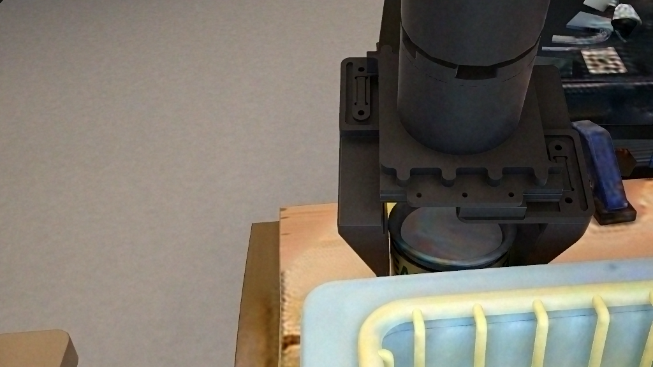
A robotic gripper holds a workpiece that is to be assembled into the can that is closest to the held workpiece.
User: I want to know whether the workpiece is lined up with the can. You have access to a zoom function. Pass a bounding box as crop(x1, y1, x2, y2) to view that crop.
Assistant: crop(350, 137, 580, 367)
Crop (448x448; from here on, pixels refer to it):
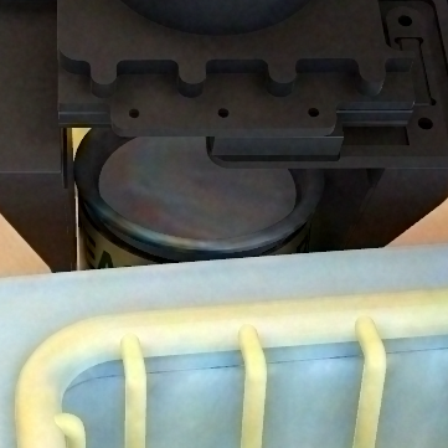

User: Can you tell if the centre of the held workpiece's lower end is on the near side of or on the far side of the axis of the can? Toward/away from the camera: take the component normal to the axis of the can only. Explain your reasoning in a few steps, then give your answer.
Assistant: Bottom at (196, 190), can at (194, 188)
Gap along the axis ≈ 2.5 mm
Pushed straight in, it lands at (195, 197)
Its miss has a component of 9.7 px to the near side
Scale that way ≈ 2.31 px/mm
Offset = 9.7 / 2.31 = 4.2 mm
So: Near side
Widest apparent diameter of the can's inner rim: 225 px
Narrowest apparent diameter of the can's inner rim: 142 px
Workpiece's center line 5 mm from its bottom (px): (196, 176)
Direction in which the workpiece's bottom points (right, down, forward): [0.05, 0.81, 0.58]
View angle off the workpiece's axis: 50°
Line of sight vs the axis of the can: 50°
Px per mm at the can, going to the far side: 2.3
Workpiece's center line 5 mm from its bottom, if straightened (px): (196, 176)
